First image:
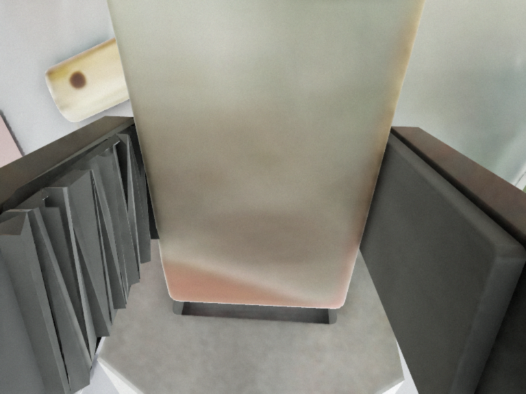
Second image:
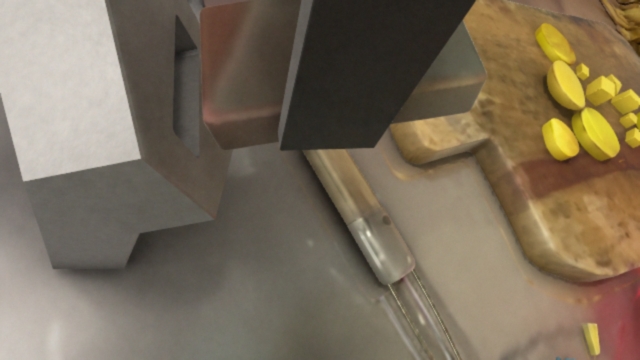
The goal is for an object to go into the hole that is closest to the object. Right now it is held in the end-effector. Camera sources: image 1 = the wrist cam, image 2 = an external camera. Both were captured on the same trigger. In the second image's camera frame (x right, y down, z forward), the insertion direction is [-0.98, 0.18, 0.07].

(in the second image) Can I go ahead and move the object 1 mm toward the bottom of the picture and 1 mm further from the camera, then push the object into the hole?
Not yet. Swing the object's tail end 3° toward the top of the picture and 3° nearer to the camera, pivoting on its leading end. Then make that move, and guide it straight in.

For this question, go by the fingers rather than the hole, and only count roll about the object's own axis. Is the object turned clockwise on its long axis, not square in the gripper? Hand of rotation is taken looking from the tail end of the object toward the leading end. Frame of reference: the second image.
yes
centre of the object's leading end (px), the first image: [256, 281]
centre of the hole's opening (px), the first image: [255, 291]
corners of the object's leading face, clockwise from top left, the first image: [183, 254], [334, 262], [341, 312], [168, 303]
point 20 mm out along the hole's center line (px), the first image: [256, 249]
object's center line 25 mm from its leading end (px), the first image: [257, 216]
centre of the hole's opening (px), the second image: [187, 84]
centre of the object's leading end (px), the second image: [207, 78]
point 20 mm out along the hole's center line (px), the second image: [245, 72]
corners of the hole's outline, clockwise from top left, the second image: [175, 11], [198, 50], [199, 160], [172, 131]
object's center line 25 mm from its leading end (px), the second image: [283, 66]
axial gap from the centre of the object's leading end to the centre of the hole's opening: 8 mm
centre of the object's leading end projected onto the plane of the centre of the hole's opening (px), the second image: [185, 82]
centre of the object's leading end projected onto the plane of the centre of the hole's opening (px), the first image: [256, 295]
